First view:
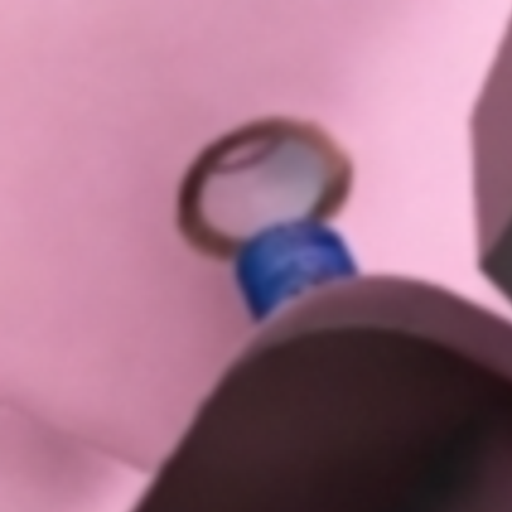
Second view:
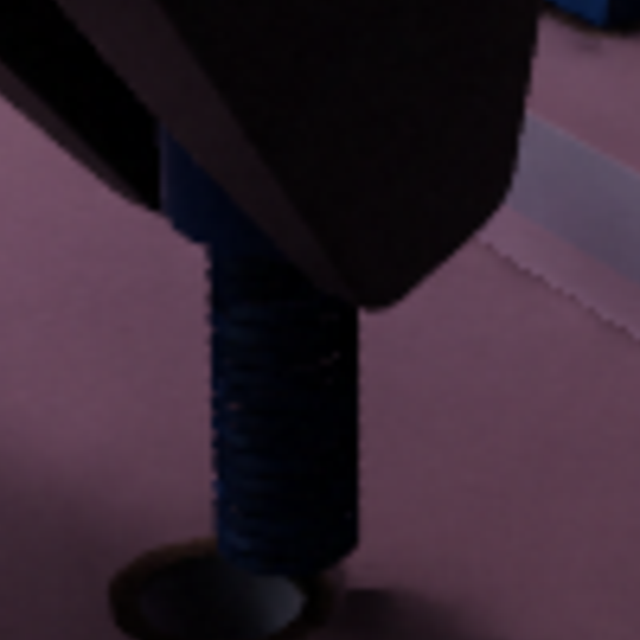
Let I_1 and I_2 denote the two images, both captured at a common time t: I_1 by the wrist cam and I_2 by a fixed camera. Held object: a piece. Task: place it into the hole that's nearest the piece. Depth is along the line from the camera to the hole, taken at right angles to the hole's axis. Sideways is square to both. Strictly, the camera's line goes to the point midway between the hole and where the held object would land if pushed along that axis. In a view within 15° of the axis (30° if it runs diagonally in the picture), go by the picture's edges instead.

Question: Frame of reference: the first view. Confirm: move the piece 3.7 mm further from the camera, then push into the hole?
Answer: Not yet. That move goes the wrong way. Shift the piece 3.7 mm nearer to the camera. Then push it straight in.
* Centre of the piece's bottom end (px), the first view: (290, 261)
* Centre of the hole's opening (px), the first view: (264, 191)
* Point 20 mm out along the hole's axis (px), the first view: (347, 368)
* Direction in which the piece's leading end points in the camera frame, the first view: [-0.24, -0.57, 0.78]
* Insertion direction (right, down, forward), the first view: [-0.25, -0.57, 0.78]
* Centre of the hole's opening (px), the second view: (221, 597)
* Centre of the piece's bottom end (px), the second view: (287, 539)
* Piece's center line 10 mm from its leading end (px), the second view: (285, 379)
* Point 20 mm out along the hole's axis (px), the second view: (215, 273)
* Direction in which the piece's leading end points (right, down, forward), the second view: [0.00, 0.88, 0.47]
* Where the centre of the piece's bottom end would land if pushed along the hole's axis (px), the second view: (287, 598)
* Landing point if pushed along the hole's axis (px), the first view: (275, 229)
